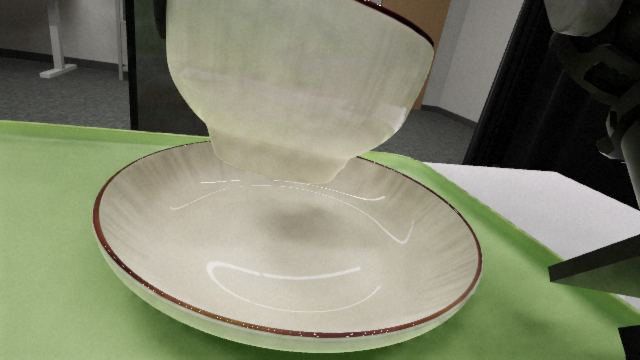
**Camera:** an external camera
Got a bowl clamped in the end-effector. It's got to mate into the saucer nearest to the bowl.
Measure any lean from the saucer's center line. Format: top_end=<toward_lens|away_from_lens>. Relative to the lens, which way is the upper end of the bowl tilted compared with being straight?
top_end=away_from_lens
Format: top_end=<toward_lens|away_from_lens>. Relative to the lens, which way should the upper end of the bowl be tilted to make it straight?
top_end=toward_lens
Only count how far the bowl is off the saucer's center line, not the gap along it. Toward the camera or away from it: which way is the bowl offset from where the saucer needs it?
Toward
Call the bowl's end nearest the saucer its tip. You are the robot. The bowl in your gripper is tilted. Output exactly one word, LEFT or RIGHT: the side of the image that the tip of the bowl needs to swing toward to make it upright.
RIGHT
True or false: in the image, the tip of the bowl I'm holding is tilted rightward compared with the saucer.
False
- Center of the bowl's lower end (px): (275, 164)
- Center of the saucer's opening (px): (300, 194)
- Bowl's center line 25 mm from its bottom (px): (286, 113)
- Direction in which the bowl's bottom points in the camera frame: [-0.24, 0.95, 0.22]
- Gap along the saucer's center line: 16 mm
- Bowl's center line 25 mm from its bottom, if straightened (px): (281, 113)
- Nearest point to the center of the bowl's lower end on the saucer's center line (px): (305, 166)
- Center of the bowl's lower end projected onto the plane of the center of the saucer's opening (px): (271, 193)
